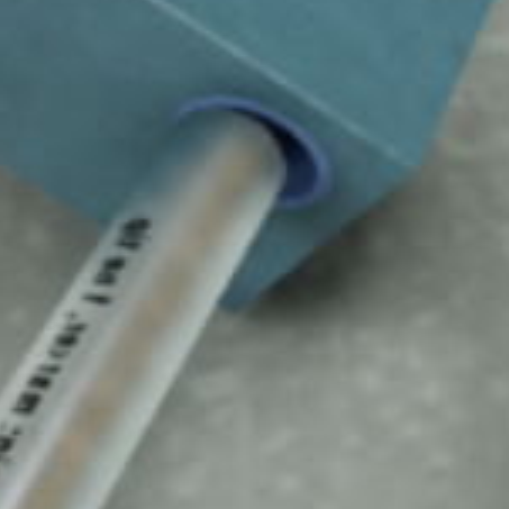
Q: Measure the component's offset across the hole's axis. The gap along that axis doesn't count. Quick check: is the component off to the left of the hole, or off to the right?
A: It's off to the left.

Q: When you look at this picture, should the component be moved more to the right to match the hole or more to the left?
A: right

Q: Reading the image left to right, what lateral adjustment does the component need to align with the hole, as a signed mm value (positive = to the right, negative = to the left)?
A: +2 mm

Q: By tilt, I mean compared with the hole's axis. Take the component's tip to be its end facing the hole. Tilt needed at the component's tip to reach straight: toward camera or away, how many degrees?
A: Toward, 7°

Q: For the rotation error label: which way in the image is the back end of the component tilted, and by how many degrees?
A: Left, 2°

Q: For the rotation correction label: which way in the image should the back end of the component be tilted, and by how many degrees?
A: Right, 2°

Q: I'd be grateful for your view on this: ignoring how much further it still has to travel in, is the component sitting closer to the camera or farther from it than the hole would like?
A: closer
